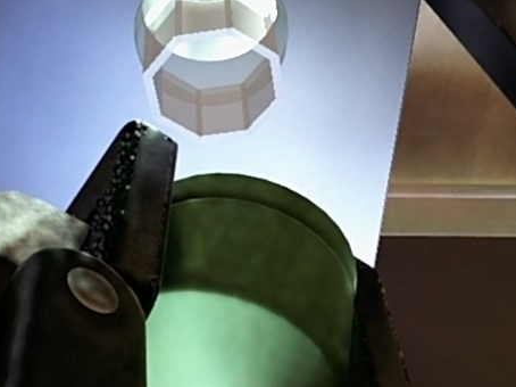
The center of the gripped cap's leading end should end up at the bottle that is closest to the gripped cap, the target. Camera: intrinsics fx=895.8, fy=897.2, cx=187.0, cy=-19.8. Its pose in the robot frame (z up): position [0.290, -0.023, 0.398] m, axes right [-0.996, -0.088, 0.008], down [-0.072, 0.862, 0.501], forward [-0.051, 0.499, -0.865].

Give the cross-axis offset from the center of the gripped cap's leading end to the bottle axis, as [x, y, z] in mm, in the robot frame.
[2.2, -0.2, 0.0]
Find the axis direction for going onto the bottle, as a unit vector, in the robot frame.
[0.00, 0.00, -1.00]
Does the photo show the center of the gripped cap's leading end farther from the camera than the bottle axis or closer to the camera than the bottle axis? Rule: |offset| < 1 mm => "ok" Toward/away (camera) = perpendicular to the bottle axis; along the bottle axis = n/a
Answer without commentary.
ok
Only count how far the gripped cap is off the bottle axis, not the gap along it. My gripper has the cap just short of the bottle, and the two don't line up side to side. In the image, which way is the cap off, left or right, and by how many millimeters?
Right, 2.1 mm
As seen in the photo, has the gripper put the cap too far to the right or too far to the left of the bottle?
It has put it too far to the right.
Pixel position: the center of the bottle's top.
[214, 88]
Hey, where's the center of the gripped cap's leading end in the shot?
[241, 258]
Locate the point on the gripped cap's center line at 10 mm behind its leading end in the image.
[226, 326]
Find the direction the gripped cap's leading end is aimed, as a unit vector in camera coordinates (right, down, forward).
[0.22, -0.50, 0.84]
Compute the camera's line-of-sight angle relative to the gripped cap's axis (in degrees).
48
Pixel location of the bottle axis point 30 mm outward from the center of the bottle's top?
[222, 234]
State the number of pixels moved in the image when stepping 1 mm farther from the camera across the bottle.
5.3
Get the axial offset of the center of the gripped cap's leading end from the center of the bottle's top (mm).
33.4
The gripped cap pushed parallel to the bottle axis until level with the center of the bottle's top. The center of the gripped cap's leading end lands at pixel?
[228, 90]
